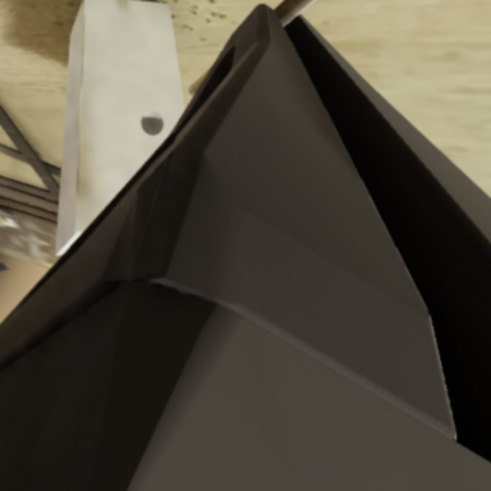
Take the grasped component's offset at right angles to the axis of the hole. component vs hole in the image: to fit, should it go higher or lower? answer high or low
high
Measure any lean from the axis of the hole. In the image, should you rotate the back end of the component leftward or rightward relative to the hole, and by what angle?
Leftward, 3°
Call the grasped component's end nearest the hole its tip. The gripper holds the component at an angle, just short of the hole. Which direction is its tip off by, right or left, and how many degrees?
Left, 3 degrees
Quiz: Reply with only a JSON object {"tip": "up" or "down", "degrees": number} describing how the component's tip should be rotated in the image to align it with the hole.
{"tip": "down", "degrees": 3}
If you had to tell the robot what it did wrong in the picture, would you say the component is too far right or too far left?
I'd say it's too far right.
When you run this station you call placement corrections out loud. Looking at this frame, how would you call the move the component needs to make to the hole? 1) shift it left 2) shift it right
1
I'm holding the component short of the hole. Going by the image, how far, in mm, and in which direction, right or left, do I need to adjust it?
4.2 mm, left
